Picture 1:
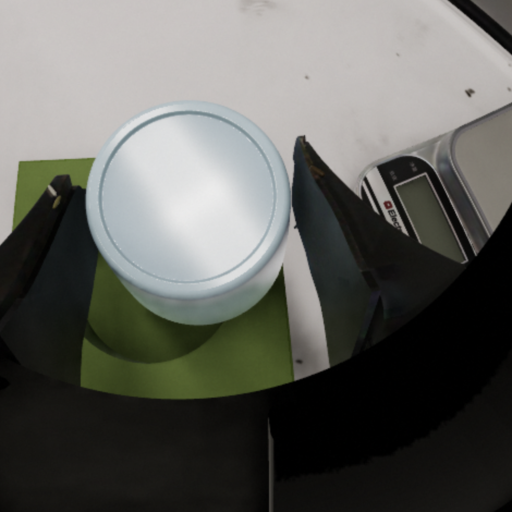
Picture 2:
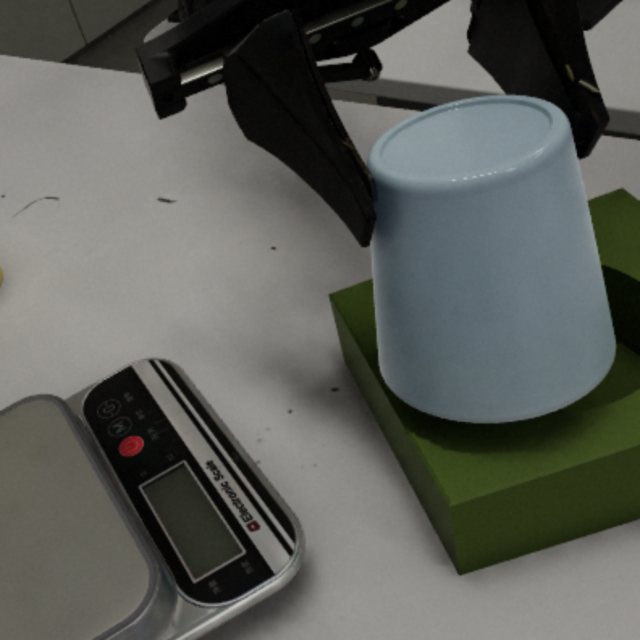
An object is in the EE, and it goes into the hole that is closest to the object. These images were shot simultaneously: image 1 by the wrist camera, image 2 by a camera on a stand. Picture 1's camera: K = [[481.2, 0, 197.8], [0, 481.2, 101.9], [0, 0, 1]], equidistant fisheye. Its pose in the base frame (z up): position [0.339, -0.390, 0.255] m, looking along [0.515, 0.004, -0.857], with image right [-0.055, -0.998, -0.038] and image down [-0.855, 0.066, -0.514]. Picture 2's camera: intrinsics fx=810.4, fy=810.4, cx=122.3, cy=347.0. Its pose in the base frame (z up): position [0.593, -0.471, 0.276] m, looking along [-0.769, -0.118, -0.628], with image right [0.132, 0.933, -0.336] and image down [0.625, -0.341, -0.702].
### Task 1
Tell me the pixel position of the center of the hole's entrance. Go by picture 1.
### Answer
(146, 272)

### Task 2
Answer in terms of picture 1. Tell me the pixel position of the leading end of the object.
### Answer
(198, 236)

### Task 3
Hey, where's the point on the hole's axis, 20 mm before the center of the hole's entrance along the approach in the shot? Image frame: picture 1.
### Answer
(139, 263)

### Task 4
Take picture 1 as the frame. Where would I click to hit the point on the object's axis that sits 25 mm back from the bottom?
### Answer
(195, 227)

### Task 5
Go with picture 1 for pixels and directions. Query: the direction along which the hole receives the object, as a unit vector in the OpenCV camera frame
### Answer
[0.04, 0.51, 0.86]

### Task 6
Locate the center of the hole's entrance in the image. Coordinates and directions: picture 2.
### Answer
(541, 329)

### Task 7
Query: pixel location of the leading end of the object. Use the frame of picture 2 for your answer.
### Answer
(490, 348)

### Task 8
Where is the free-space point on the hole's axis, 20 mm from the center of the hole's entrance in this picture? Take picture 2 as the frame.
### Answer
(540, 288)

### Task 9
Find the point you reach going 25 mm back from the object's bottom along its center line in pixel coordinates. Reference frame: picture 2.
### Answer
(482, 290)

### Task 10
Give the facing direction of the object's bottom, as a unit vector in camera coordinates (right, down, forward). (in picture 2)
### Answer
[0.34, 0.77, 0.53]

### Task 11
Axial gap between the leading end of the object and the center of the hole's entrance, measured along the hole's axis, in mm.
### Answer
12.7 mm

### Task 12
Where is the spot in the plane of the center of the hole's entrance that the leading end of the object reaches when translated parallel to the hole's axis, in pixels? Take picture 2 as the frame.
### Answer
(492, 373)

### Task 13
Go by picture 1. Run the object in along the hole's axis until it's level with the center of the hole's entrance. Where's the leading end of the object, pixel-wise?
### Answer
(199, 243)

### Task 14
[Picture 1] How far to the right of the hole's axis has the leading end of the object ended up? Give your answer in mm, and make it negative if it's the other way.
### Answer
23.6

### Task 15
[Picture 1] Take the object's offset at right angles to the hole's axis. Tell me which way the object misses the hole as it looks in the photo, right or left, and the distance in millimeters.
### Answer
Right, 23.6 millimeters

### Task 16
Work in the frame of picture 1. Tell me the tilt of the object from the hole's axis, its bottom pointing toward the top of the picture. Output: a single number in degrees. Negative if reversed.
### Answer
7.0

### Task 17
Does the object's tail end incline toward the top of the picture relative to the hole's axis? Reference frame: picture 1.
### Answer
No

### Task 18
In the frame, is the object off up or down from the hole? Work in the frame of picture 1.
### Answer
up

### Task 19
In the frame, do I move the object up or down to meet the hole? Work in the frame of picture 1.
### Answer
down

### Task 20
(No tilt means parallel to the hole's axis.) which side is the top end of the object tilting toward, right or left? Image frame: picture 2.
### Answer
left

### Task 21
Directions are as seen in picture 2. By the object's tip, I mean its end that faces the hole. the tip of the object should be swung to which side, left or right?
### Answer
left
